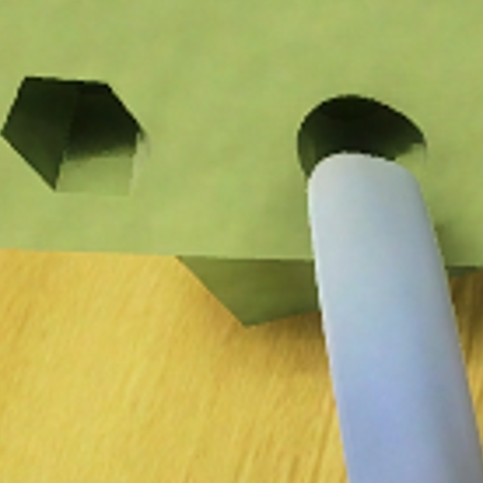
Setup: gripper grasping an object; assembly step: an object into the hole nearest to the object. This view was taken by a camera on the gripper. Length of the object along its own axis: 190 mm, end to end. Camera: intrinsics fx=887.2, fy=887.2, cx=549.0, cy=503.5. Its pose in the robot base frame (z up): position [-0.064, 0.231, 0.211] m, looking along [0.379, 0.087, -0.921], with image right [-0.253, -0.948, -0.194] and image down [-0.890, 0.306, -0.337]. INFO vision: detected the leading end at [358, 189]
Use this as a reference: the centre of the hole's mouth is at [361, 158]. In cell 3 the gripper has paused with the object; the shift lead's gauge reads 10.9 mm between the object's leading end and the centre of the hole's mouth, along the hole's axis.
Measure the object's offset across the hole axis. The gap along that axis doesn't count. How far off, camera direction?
2.3 mm too close to the camera.
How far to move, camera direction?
2.3 mm away from the camera.
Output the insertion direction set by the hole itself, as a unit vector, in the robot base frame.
[0.97, 0.00, -0.25]
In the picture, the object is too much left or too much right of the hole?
Too much left
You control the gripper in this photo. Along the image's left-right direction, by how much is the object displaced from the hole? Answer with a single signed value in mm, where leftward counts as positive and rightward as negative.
+0.9 mm
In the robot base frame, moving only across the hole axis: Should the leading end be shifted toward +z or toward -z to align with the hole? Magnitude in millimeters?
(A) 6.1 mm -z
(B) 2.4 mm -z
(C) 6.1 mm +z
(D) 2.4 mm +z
B
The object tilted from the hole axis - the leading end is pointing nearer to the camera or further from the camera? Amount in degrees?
6° nearer
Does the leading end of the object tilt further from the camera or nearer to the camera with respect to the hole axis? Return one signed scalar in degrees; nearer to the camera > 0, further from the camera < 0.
6
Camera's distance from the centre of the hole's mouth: 13.0 cm
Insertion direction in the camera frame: [-0.20, -0.78, 0.60]
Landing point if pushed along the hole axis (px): [353, 142]
